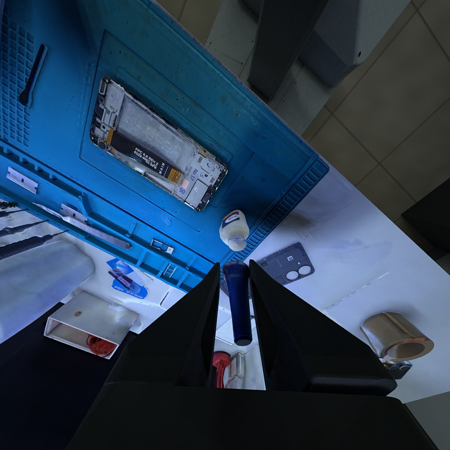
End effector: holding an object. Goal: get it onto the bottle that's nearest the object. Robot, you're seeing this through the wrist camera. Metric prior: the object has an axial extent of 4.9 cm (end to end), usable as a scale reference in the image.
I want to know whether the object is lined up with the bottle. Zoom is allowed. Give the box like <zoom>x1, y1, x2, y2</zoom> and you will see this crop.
<zoom>150, 220, 310, 380</zoom>
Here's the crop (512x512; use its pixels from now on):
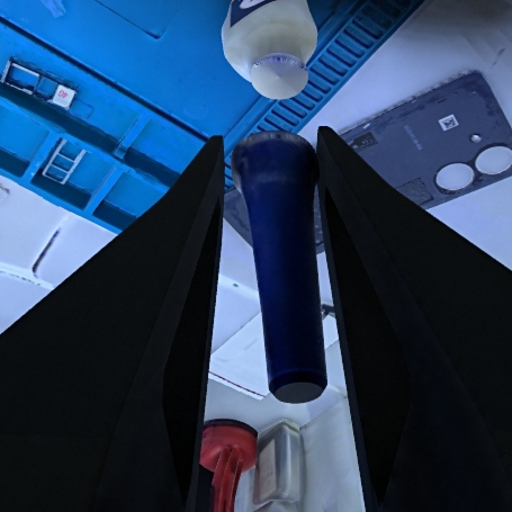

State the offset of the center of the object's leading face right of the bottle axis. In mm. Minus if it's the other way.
-2.8

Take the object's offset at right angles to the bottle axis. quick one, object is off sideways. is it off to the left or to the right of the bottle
to the left

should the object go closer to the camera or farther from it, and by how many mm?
closer to the camera, 10.4 mm

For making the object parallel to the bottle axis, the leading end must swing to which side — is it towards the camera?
No

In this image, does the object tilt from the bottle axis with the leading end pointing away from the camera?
No
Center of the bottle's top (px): (278, 77)
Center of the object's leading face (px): (273, 158)
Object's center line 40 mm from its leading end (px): (293, 332)
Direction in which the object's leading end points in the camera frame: [-0.02, -0.48, 0.88]
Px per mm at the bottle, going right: 3.3
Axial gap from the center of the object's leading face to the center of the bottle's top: 23.9 mm
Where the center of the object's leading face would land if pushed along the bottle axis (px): (271, 105)
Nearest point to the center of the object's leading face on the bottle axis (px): (282, 126)
